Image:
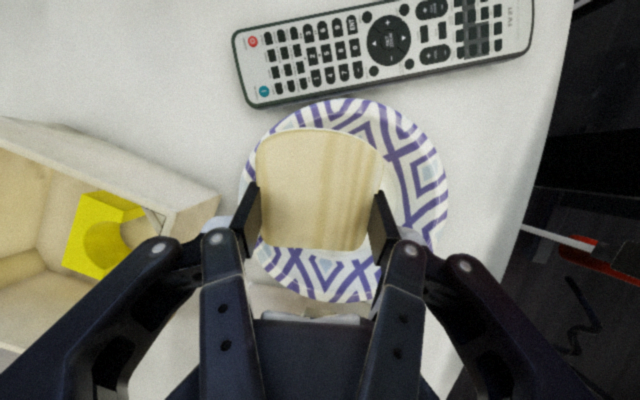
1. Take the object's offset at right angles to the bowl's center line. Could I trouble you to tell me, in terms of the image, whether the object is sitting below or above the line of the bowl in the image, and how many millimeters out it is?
Above, 18.7 mm

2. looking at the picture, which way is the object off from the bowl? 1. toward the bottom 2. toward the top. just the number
2

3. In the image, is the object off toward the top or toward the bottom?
Top

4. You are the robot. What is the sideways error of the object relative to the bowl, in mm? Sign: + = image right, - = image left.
-20.1 mm

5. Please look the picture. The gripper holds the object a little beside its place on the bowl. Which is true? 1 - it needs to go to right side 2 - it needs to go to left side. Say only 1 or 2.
1

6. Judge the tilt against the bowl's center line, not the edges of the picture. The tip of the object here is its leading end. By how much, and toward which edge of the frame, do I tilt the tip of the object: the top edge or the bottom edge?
14.2° toward the bottom edge
